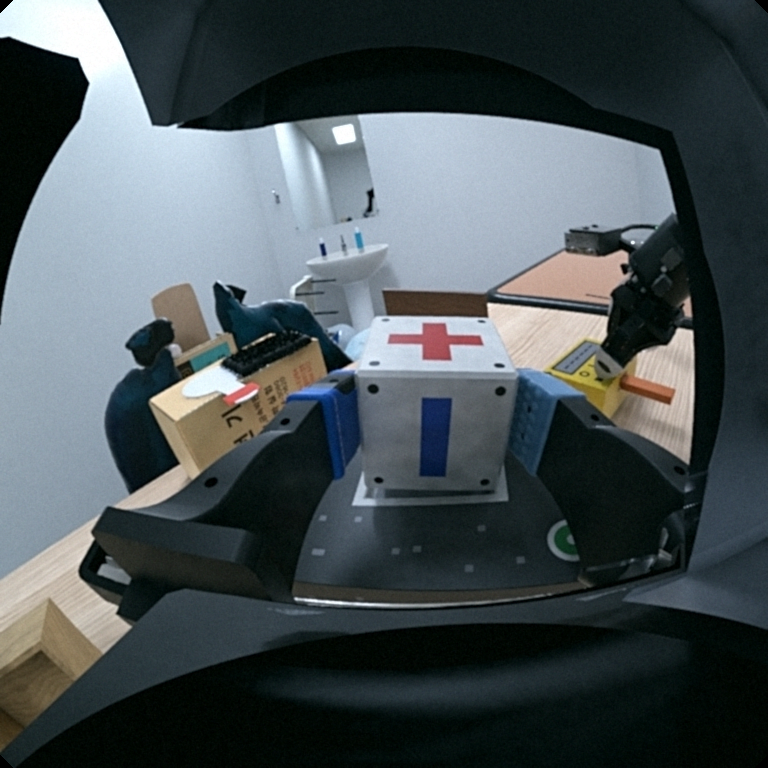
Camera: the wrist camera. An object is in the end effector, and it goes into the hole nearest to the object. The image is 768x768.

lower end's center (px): (430, 449)
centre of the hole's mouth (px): (433, 454)
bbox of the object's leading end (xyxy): [364, 414, 497, 492]
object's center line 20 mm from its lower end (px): (433, 408)
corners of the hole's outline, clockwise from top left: (385, 424), (488, 416), (496, 493), (364, 497)
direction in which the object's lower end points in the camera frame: [0.03, 0.86, 0.50]
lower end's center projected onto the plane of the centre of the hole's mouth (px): (432, 460)
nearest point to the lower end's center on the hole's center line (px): (431, 443)

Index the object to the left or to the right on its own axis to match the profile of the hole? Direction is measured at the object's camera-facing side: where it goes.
left

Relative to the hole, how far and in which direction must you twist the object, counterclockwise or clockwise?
Twist it 4° clockwise.

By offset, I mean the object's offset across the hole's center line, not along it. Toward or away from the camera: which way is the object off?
Toward the camera

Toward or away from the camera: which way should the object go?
Away from the camera

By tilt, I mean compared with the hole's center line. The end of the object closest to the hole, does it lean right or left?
It leans left.

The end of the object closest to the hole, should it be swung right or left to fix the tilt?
It should be swung right.

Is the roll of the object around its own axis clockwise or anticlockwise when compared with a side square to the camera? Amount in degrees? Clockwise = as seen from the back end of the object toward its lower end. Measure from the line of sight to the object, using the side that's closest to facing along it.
anticlockwise, 2 degrees

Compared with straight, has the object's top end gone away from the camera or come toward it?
Toward

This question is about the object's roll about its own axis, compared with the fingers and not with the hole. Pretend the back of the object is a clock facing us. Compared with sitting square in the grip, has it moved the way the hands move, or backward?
It has moved the way the hands move, 3°.

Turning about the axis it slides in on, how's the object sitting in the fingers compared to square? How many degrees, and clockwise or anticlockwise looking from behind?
3 degrees clockwise
